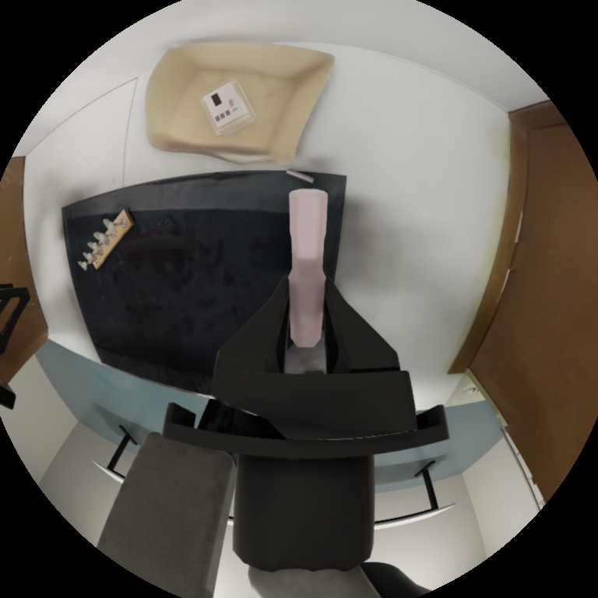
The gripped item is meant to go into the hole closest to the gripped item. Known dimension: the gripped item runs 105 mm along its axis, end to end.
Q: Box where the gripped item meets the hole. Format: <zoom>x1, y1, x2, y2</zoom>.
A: <zoom>210, 240, 440, 470</zoom>
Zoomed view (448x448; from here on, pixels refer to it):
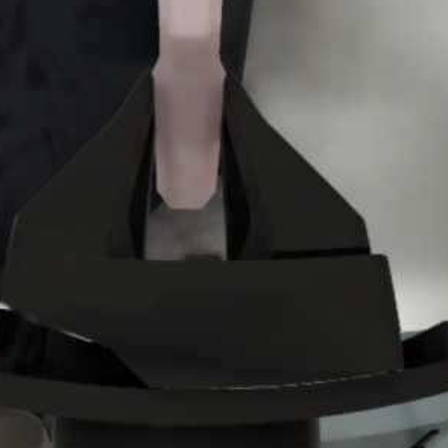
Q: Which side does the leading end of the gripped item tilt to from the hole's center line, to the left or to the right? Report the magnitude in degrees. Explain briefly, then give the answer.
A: Leading end at (186,191)
50 mm back along its center line: (188,82)
If it were straight, that would be at (181,67)
The difference has a component of 7.2 px to the right
At about 3.1 px/mm, that's 7.2 / 3.1 = 2.3 mm
Its tail end leans asin(2.3 / 50) = 3° that way, so its leading end points to the left
Answer: Left, 3 degrees
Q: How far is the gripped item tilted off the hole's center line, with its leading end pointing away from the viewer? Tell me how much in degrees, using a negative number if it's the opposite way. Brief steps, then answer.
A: If it were straight, the gripped item would be seen about 55° from end-on
It's seen about 42° from end-on
Its tail end leans 55 - 42 = 13° toward the viewer, so its leading end points away from the viewer
Answer: 13
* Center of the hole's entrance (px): (202,272)
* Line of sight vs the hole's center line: 44 degrees
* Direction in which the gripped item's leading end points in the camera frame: [0.00, 0.79, 0.61]
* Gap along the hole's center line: 43.4 mm
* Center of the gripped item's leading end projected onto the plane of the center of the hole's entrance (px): (188,269)
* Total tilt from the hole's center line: 13 degrees
